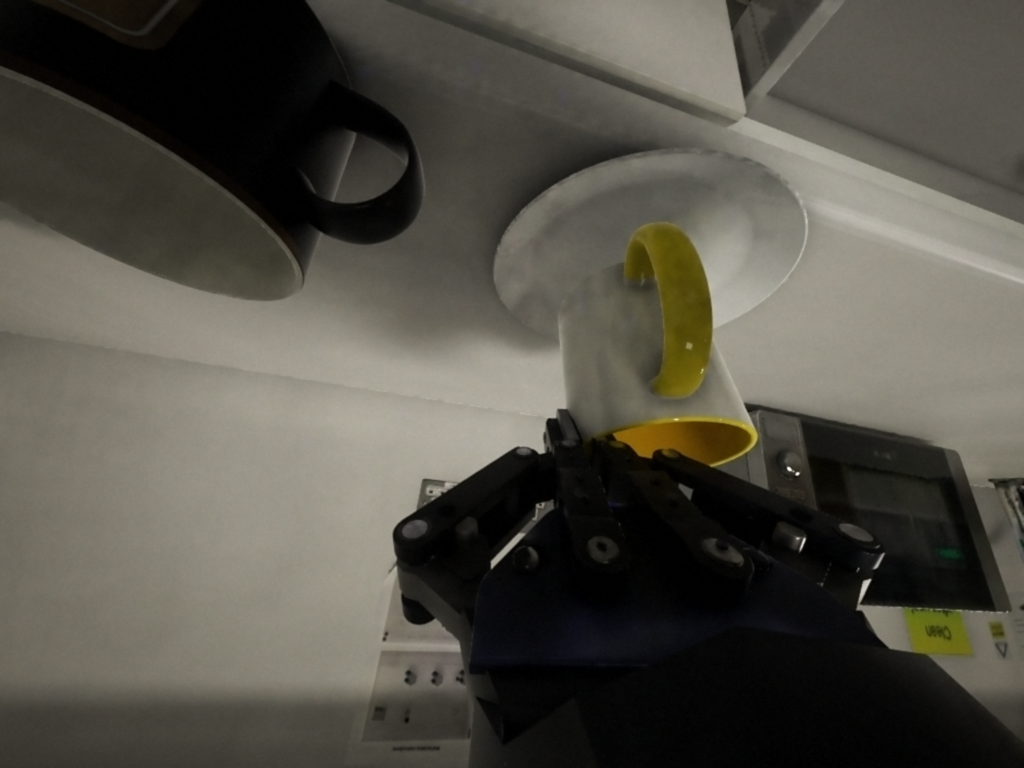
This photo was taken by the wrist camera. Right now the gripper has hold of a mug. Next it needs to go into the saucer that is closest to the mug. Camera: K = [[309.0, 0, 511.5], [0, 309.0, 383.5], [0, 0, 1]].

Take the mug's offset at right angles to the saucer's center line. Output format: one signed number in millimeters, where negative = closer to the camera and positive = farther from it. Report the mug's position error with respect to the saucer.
-14.2
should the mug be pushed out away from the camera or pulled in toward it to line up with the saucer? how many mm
pushed out away from the camera, 14.2 mm
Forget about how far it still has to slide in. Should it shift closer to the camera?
No
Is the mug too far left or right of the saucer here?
left
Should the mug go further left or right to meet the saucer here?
right
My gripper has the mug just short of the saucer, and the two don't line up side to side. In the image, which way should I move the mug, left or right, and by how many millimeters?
Right, 3.1 mm
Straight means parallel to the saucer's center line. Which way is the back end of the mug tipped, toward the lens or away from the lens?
Toward the lens
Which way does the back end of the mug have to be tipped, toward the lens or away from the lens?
Away from the lens
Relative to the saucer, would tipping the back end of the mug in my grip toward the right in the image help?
No
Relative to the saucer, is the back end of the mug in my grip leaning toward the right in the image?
Yes
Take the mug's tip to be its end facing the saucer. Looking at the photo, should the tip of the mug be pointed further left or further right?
It should be pointed further right.
